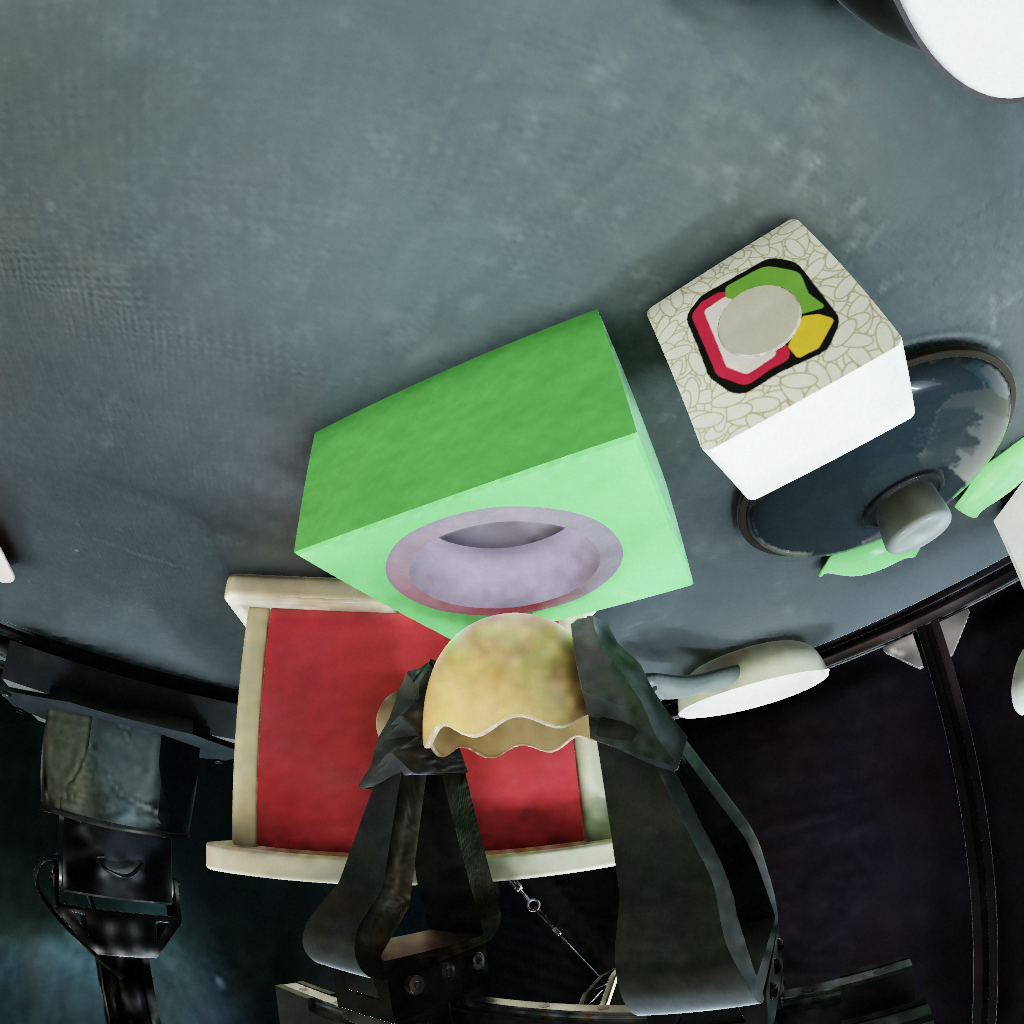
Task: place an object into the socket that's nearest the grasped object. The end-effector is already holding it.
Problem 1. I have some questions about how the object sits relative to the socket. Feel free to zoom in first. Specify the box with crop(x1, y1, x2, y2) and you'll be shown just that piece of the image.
crop(280, 510, 600, 830)
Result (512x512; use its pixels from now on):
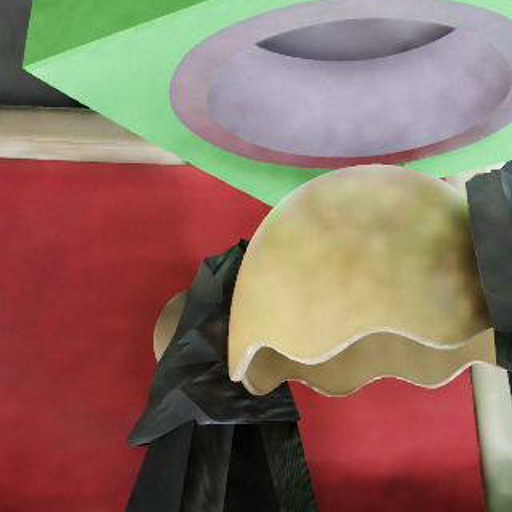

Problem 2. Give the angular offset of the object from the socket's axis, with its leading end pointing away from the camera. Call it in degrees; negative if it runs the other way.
1

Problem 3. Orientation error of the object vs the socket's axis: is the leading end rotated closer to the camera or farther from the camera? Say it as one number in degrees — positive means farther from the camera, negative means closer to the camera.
1

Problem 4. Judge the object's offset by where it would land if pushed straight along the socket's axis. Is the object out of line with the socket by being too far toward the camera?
No

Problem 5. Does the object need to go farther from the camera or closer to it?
Closer to the camera, by 13.9 mm.
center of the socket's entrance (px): (360, 98)
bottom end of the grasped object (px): (365, 175)
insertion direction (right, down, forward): [-0.08, -0.84, 0.54]
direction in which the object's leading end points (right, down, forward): [-0.08, -0.83, 0.55]
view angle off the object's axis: 69°
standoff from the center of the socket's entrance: 6.2 mm
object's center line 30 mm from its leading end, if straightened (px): (381, 371)
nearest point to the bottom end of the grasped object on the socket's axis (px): (363, 139)
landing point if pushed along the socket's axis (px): (362, 138)
